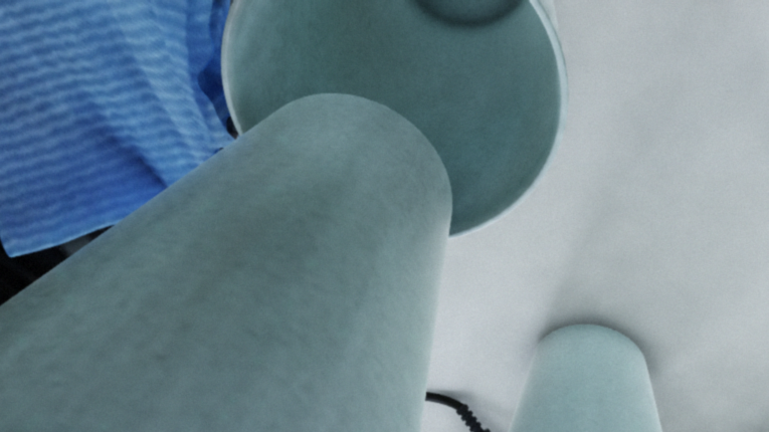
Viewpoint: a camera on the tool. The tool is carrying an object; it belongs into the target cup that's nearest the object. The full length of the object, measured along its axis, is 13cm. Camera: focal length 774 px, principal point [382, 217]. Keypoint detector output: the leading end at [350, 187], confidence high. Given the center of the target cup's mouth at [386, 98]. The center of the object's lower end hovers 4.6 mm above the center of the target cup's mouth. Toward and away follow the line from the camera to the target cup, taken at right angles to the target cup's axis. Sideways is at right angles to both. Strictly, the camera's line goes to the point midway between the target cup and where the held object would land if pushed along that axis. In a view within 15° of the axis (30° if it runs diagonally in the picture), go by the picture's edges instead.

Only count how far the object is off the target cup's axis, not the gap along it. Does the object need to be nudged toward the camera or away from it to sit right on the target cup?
Toward it
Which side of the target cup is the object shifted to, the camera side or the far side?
The far side, 26 mm.
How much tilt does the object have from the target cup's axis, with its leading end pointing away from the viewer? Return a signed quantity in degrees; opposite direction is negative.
-1
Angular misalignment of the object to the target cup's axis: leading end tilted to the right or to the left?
Right
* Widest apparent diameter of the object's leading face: 209 px
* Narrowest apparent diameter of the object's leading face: 167 px
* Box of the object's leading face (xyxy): [254, 91, 452, 271]
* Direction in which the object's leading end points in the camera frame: [0.28, -0.54, 0.79]
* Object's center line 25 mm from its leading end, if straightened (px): [321, 241]
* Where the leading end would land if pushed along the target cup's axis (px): [355, 178]
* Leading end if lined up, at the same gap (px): [381, 106]
